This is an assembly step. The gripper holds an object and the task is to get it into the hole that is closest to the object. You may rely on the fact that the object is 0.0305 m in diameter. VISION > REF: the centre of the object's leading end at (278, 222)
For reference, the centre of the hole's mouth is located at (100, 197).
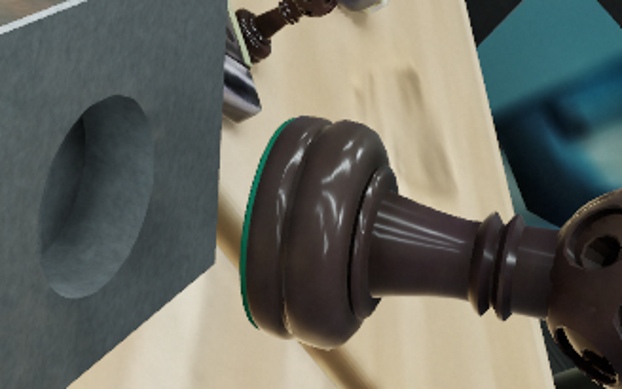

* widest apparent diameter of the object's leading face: 221 px
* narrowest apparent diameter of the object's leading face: 67 px
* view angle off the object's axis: 73°
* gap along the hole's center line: 0.027 m
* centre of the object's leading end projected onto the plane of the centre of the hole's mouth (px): (115, 176)
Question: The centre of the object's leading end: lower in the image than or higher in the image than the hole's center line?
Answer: higher
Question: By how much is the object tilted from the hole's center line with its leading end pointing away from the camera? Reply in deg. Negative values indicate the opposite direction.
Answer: -3
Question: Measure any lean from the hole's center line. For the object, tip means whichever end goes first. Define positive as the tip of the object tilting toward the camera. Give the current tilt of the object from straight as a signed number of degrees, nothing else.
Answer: 3
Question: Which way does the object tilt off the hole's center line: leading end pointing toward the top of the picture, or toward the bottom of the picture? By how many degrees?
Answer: down, 5°
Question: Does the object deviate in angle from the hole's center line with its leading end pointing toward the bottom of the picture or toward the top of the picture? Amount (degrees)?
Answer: down, 5°
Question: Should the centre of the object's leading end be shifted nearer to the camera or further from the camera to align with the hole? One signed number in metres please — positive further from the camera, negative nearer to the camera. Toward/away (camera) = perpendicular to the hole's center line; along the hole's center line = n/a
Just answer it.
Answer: -0.003
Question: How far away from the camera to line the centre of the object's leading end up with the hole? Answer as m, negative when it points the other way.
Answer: -0.003
